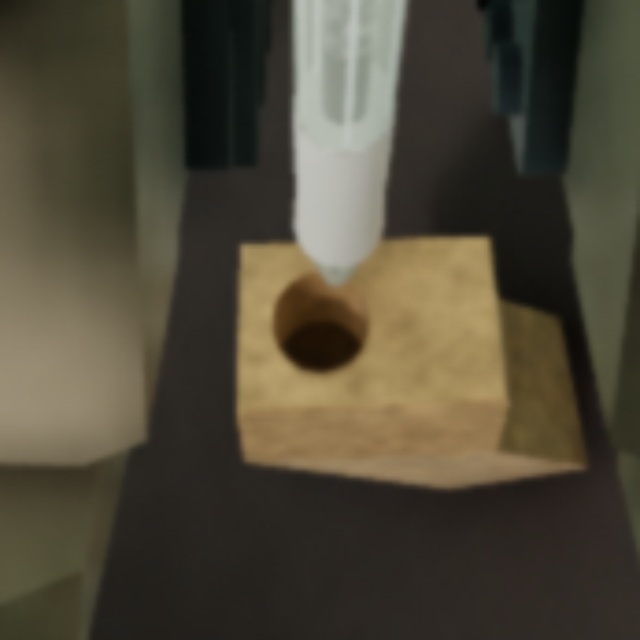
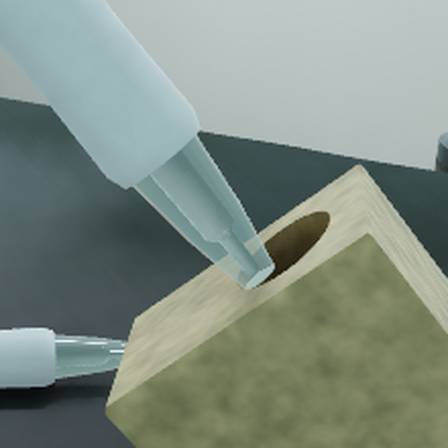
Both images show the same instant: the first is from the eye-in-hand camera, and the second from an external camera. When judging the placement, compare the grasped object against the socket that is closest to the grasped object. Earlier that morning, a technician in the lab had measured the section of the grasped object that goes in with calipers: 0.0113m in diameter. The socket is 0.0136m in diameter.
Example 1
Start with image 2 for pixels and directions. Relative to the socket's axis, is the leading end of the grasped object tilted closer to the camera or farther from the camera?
closer
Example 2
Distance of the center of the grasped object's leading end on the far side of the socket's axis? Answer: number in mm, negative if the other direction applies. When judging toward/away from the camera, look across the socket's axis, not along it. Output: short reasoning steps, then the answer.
Image 2: leading end at x=259, y=277, socket at x=282, y=249
Image 1: leading end at x=336, y=271, socket at x=321, y=321
Let g be the gap along the axis, d the offset away from image 2's camera, and s the offset to the right in image 2
s ≈ -4.0 mm
In image 2 it looks -0.8 mm out along the axis: 0.95 g + 0.3 d + 0.01 s = -0.8
In image 1 it looks 6.4 mm out along the axis: 0.35 g - 0.9 d - 0.27 s = 6.4
Solving: g = 1.0 mm, d = -5.5 mm
Answer: -5.5
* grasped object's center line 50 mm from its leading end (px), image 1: x=343, y=121
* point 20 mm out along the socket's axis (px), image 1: x=320, y=261
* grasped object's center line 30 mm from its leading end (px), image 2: x=83, y=60
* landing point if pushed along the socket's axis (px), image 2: x=264, y=283
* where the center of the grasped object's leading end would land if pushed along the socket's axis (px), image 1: x=336, y=274
